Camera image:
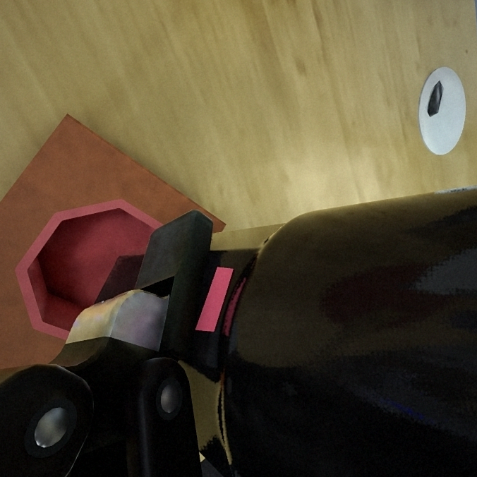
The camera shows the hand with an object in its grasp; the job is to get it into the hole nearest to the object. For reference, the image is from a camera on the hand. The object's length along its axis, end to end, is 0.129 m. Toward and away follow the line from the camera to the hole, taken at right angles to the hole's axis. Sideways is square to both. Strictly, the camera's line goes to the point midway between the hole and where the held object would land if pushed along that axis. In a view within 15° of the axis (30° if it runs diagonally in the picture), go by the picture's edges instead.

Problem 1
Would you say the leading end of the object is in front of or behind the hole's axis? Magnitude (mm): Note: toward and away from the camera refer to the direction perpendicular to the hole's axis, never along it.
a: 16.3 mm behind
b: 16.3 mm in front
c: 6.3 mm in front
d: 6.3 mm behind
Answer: a

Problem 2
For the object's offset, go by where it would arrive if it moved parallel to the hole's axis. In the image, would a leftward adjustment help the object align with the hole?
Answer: Yes

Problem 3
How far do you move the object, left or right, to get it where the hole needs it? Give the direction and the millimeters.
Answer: 12.5 mm left

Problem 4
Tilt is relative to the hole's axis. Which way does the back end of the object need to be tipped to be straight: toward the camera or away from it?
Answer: The back end needs to be tipped away from the camera.

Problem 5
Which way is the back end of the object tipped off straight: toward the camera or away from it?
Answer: The back end is tipped toward the camera.

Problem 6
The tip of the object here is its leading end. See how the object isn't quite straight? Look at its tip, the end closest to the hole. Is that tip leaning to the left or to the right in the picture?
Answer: Left

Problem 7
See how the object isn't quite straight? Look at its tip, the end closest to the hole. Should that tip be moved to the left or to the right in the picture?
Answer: Right

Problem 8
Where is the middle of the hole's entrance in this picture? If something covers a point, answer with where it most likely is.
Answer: (106,274)

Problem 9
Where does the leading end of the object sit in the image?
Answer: (153,301)

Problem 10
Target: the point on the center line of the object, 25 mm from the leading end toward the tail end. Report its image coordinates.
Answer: (188,311)

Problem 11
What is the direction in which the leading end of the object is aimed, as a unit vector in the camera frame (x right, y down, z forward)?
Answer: [-0.69, 0.08, 0.72]

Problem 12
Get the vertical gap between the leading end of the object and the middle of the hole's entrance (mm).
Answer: 16.0 mm

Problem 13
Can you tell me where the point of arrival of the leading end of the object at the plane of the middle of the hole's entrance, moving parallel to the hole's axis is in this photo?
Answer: (145,288)
